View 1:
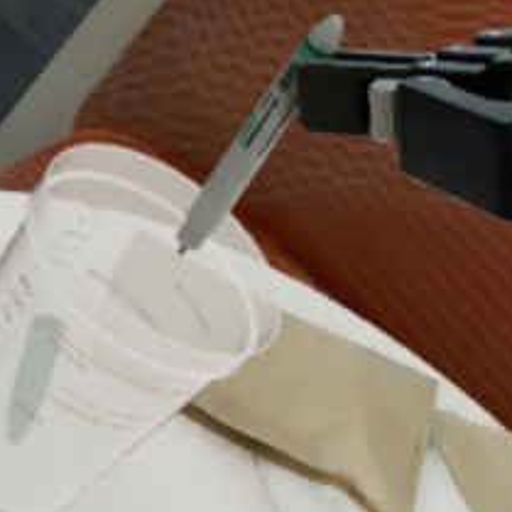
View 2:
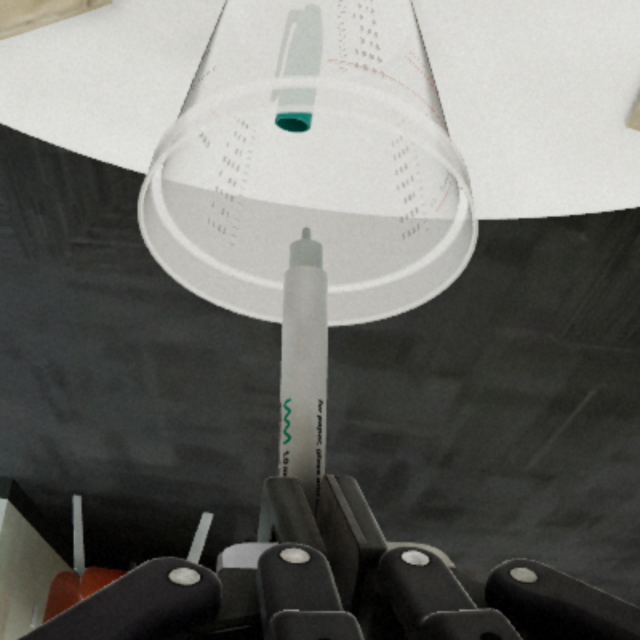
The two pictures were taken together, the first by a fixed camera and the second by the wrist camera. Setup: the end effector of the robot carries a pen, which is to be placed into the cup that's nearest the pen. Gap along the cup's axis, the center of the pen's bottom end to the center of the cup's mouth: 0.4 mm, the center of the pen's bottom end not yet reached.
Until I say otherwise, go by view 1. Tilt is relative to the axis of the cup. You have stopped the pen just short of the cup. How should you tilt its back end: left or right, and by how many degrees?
Right, 6°

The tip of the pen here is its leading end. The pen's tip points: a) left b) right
b

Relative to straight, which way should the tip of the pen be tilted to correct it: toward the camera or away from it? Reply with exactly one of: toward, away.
toward

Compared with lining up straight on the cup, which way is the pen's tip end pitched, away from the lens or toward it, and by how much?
Away from the lens, 3°
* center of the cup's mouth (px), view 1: (168, 247)
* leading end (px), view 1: (179, 254)
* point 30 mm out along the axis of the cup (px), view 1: (220, 187)
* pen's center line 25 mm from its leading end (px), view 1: (214, 201)
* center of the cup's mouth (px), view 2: (306, 236)
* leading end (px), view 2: (306, 227)
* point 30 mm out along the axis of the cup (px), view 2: (300, 327)
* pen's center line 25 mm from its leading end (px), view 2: (305, 309)
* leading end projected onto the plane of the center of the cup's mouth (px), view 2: (306, 226)
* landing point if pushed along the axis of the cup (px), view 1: (178, 255)
